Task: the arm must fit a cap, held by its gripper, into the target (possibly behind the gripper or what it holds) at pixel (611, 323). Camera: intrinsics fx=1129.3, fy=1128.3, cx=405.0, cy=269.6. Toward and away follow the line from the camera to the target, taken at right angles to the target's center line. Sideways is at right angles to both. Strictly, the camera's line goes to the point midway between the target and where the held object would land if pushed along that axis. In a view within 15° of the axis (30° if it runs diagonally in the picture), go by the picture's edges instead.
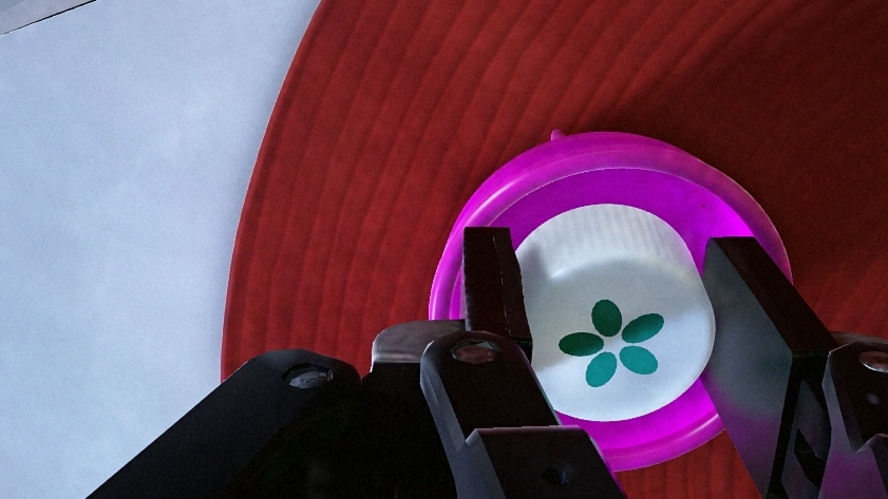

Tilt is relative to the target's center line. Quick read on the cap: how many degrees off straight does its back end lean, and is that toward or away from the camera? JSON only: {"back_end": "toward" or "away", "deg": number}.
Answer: {"back_end": "away", "deg": 6}
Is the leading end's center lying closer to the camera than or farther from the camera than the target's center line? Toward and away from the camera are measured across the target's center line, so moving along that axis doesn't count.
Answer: closer
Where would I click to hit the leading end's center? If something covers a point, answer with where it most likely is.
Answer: (597, 285)
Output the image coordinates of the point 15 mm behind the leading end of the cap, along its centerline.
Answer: (613, 340)
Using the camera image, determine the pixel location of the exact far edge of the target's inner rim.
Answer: (657, 453)
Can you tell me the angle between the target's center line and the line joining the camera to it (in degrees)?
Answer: 29°
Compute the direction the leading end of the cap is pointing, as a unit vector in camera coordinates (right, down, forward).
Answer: [0.00, -0.51, 0.86]
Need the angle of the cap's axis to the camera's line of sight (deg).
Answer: 33°
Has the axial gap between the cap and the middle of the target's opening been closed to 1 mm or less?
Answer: no
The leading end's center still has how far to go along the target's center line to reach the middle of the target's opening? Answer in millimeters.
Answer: 5 mm
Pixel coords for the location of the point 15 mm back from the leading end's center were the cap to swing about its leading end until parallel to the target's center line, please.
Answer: (613, 330)
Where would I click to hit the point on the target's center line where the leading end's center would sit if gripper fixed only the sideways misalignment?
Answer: (616, 337)
